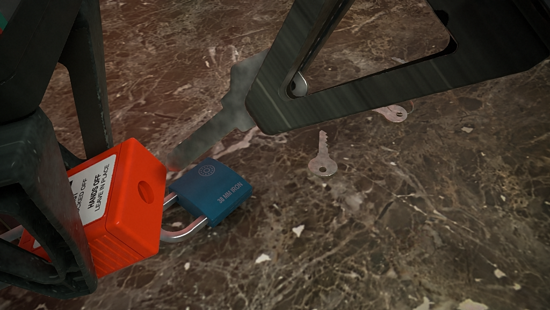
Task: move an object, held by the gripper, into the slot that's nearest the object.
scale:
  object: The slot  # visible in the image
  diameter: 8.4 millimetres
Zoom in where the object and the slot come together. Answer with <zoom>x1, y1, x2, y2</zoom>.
<zoom>110, 70, 280, 240</zoom>
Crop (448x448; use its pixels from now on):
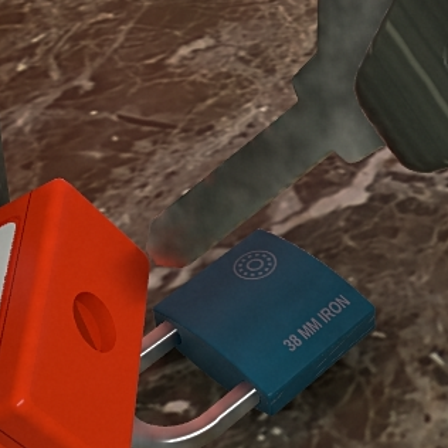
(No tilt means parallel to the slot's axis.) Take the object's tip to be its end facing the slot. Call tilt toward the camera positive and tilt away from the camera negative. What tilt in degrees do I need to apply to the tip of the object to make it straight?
+3°
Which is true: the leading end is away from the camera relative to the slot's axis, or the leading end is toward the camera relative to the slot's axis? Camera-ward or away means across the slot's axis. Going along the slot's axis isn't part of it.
Away
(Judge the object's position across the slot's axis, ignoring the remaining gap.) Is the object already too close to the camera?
No
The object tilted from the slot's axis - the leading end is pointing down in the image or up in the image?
Down
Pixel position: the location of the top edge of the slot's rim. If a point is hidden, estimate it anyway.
(80, 292)
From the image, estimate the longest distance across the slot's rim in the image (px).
66 px
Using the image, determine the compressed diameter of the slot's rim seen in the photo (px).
36 px
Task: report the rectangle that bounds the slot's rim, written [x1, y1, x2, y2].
[72, 291, 115, 352]
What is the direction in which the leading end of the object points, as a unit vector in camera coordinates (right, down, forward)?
[-0.75, 0.56, 0.35]
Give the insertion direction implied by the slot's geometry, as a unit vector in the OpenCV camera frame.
[-0.87, 0.40, 0.30]
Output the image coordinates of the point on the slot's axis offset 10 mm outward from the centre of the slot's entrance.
(158, 291)
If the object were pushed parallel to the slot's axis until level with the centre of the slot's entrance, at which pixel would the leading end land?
(93, 285)
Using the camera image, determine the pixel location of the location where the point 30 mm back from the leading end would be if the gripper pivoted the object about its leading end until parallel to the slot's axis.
(354, 159)
